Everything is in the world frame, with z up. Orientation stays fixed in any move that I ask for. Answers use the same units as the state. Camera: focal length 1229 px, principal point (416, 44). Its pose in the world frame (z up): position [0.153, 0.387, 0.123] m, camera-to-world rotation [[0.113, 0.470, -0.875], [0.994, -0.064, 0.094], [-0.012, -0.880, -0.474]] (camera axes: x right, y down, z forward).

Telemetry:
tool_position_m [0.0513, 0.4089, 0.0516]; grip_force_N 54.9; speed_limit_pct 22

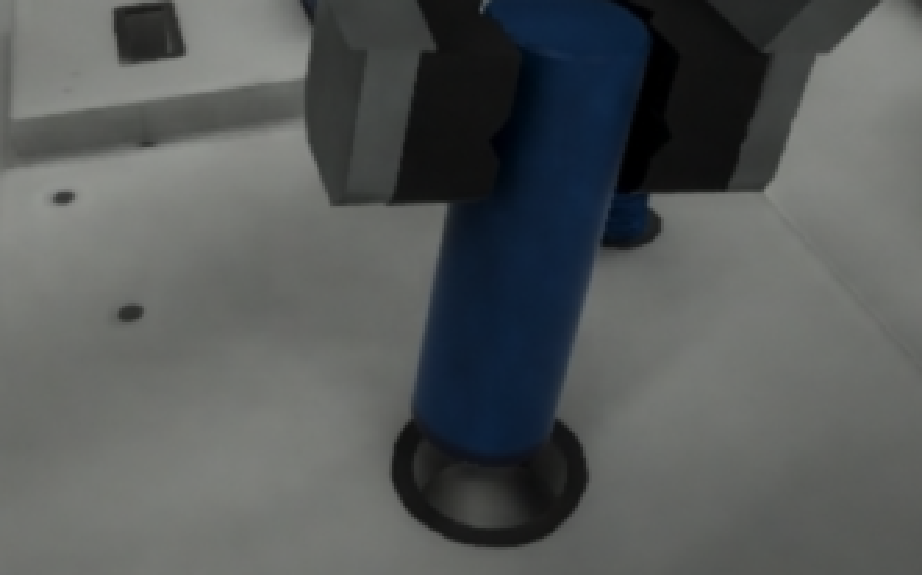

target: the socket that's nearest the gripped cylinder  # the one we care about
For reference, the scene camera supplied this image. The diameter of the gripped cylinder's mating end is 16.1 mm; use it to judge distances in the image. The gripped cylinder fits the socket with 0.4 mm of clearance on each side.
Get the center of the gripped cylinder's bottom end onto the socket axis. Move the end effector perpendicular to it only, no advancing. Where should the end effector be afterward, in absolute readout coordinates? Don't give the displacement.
[0.0544, 0.4095, 0.0516]
